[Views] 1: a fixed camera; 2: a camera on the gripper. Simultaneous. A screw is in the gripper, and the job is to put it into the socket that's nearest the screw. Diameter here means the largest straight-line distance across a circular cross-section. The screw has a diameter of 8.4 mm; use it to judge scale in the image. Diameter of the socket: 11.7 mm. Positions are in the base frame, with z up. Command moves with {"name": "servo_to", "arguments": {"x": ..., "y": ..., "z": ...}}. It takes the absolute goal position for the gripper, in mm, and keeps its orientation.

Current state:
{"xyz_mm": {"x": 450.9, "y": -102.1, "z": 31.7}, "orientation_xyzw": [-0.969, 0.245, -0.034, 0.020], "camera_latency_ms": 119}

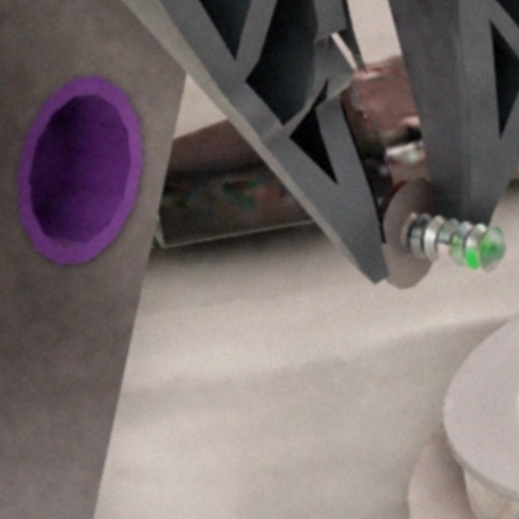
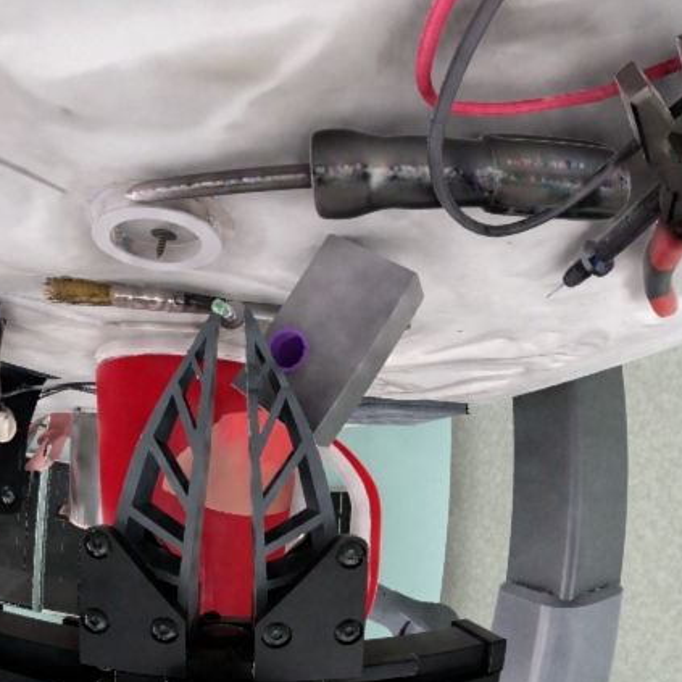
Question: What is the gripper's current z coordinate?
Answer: 31.7 mm
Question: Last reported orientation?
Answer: [-0.969, 0.245, -0.034, 0.020]
